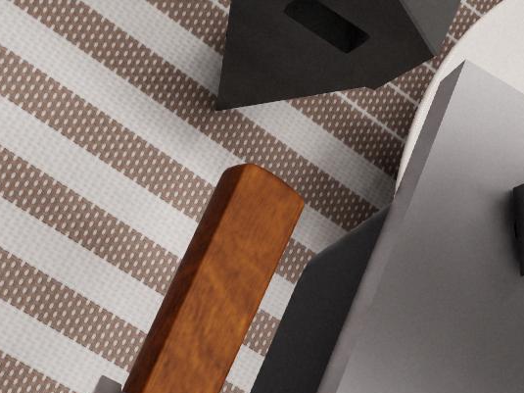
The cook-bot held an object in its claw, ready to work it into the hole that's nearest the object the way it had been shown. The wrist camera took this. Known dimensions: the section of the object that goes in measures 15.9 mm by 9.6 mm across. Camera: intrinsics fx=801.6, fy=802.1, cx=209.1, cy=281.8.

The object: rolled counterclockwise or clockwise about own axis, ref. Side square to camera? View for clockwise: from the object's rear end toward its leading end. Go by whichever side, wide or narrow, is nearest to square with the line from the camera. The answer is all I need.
Clockwise
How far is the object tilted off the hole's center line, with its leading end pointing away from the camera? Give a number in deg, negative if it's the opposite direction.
+4
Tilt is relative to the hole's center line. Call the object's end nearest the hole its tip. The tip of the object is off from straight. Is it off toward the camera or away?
away
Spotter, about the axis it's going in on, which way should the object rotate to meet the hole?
Counterclockwise
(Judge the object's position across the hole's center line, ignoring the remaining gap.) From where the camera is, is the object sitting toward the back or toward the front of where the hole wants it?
back
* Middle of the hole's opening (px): (325, 23)
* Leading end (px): (266, 179)
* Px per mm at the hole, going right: 4.9
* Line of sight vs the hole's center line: 59°
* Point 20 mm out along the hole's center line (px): (286, 107)
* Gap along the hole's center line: 35 mm
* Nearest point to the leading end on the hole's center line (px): (256, 172)
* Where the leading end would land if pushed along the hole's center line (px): (334, 32)
